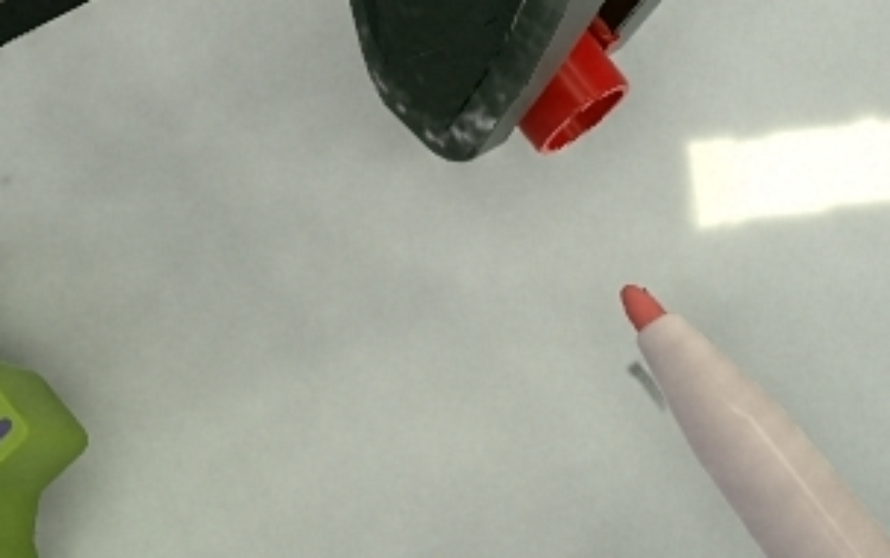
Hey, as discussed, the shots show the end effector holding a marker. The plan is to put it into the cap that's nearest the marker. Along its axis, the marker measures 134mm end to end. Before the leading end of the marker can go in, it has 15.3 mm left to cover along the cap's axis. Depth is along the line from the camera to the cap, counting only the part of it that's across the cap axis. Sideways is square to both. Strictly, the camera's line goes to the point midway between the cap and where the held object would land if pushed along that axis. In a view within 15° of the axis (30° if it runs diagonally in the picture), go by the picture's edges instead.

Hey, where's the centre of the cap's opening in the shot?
(585, 120)

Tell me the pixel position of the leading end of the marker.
(625, 286)

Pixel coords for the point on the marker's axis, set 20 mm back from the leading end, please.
(775, 480)

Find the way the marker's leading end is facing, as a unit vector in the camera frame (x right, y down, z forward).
[-0.50, -0.76, 0.42]

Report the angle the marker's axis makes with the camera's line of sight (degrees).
76.5°

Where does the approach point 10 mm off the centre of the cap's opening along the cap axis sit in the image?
(652, 203)

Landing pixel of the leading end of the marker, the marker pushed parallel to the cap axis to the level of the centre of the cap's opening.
(518, 150)

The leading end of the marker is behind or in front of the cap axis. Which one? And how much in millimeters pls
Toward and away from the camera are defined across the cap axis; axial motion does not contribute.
in front, 7.1 mm

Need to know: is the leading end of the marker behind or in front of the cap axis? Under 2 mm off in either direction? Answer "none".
in front

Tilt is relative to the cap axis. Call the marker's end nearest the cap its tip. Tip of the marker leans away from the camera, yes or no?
Yes

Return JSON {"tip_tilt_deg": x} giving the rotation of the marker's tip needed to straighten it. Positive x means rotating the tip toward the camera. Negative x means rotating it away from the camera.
{"tip_tilt_deg": 8.0}
